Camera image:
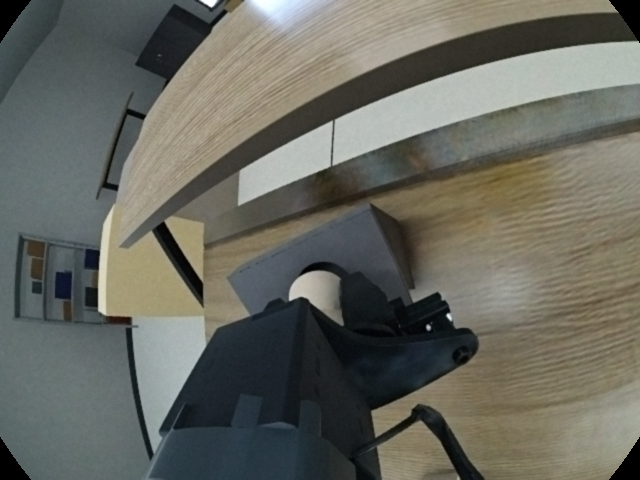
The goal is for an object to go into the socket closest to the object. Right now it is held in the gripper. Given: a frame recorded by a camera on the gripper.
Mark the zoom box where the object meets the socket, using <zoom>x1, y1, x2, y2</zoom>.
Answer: <zoom>250, 240, 370, 360</zoom>
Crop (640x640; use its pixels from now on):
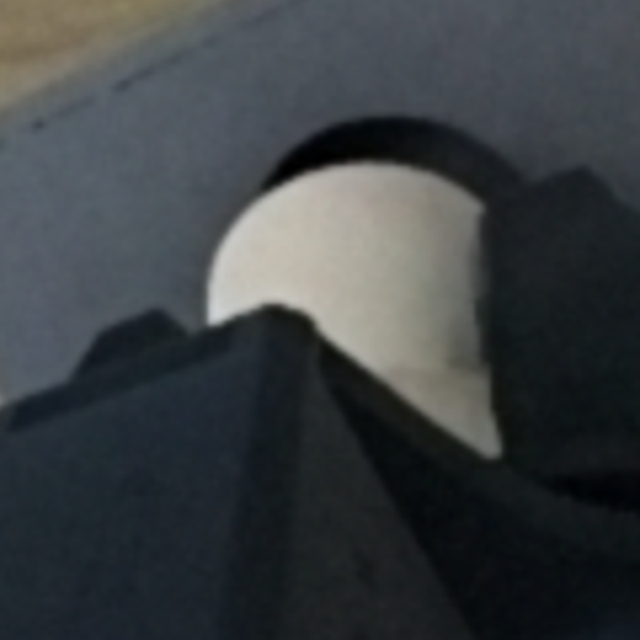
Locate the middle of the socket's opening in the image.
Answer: [396, 256]
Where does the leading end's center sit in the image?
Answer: [362, 290]
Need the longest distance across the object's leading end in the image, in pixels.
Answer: 305 px
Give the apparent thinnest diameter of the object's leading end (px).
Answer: 243 px
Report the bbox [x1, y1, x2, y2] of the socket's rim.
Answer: [247, 116, 548, 383]
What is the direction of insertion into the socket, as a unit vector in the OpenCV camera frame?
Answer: [0.14, -0.28, 0.95]
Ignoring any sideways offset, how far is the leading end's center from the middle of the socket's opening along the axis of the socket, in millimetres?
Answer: 12 mm
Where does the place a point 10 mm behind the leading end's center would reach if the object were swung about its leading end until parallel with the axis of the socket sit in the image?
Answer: [347, 340]
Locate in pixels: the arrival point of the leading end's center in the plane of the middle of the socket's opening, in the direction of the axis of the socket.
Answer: [378, 240]
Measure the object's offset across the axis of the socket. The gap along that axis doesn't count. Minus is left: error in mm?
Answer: -2 mm
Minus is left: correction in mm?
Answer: 2 mm
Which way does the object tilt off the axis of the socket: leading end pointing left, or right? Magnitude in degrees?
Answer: left, 12°
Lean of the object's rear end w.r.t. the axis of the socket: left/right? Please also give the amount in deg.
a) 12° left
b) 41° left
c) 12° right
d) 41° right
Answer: c
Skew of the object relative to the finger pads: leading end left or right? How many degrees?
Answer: 0°
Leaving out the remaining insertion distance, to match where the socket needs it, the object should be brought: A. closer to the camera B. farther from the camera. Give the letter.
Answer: B
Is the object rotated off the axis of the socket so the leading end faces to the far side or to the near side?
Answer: near side
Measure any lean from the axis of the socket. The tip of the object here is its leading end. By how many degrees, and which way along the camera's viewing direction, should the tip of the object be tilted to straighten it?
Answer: 4° away from the camera
